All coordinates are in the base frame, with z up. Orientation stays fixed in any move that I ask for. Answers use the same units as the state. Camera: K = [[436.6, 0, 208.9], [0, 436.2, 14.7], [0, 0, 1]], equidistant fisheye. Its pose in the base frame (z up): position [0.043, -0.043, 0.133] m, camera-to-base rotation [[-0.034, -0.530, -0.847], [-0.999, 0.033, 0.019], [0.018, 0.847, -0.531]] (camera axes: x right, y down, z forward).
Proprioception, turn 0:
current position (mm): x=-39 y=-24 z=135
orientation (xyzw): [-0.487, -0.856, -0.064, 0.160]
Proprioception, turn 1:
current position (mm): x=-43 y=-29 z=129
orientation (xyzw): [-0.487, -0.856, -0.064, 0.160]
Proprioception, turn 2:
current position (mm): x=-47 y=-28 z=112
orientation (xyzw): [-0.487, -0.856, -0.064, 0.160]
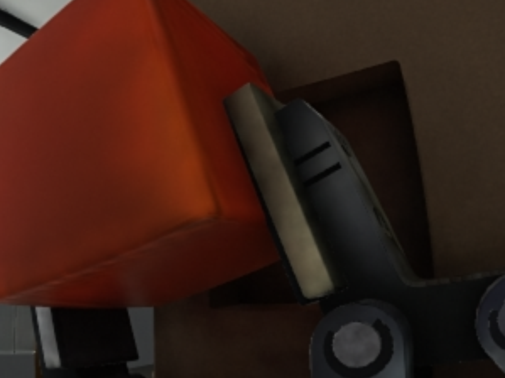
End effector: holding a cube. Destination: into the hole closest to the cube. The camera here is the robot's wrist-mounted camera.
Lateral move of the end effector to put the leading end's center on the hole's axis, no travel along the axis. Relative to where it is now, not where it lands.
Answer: x=12 y=-20 z=5

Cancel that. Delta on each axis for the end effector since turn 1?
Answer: x=-4 y=1 z=-17

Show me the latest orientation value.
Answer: [-0.487, -0.856, -0.064, 0.160]
